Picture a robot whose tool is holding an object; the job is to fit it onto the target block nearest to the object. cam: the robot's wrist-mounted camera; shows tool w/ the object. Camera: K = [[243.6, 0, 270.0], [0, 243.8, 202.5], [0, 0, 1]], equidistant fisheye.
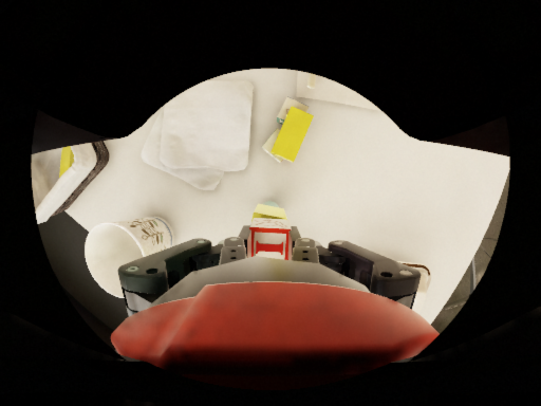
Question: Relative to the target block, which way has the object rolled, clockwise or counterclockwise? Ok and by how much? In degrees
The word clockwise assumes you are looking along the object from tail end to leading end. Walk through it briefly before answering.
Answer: Across its leading end, its midline runs from (252, 234) to (288, 236)
Matched to the target block, that would run from (253, 232) to (288, 239)
So it's rolled about 9° counterclockwise
Answer: 9° counterclockwise
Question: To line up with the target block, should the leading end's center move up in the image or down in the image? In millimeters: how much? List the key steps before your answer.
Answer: Leading end at (270, 235), target block at (267, 232)
Gap along the axis ≈ 3.8 mm
Pushed straight on, it lands at (270, 234)
Its miss has a component of 2.5 px down in the image
Scale that way ≈ 1.14 px/mm
Offset = 2.5 / 1.14 = 2.2 mm
Answer: 2.2 mm up
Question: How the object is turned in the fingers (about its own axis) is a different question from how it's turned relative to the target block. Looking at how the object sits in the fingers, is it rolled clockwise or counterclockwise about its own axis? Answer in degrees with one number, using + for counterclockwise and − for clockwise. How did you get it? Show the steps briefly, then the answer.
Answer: Across its leading end, its midline runs from (252, 234) to (288, 236)
Square in the fingers, that would run from (252, 235) to (288, 236)
So it's rolled about 2° clockwise
Answer: -2
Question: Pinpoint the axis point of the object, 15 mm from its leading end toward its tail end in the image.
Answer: (270, 241)
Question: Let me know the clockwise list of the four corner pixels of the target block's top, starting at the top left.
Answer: (253, 212), (287, 218), (280, 251), (247, 245)
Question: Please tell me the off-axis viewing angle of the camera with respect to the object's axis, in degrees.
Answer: 17
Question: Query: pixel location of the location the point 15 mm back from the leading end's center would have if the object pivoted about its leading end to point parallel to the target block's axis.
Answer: (270, 240)
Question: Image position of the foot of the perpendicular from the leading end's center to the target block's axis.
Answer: (266, 233)
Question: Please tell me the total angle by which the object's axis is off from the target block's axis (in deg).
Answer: 2
